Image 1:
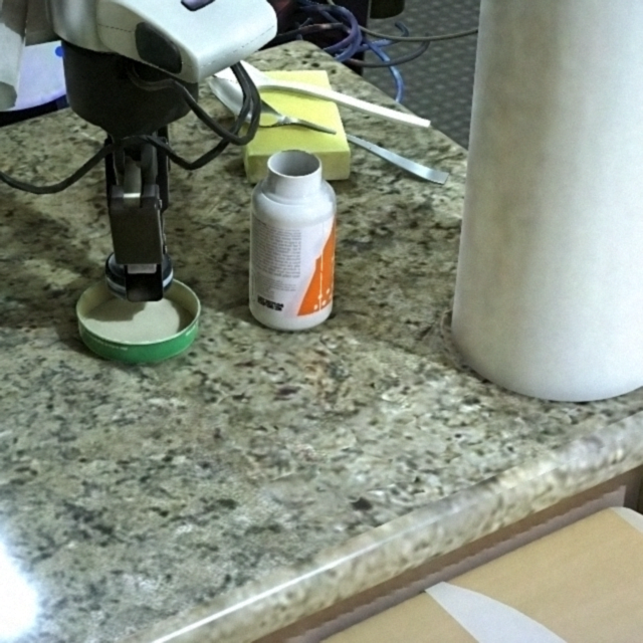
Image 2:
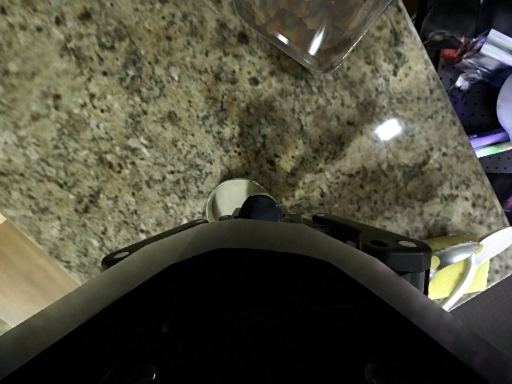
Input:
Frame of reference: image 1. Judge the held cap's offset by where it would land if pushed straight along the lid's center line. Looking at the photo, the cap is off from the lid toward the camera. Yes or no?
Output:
No
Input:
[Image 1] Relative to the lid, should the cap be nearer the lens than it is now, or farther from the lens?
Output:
Nearer
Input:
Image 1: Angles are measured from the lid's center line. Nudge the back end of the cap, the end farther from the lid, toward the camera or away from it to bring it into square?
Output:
Away from it
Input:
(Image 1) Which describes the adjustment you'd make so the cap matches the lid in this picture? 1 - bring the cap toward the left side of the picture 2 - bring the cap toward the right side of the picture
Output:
1
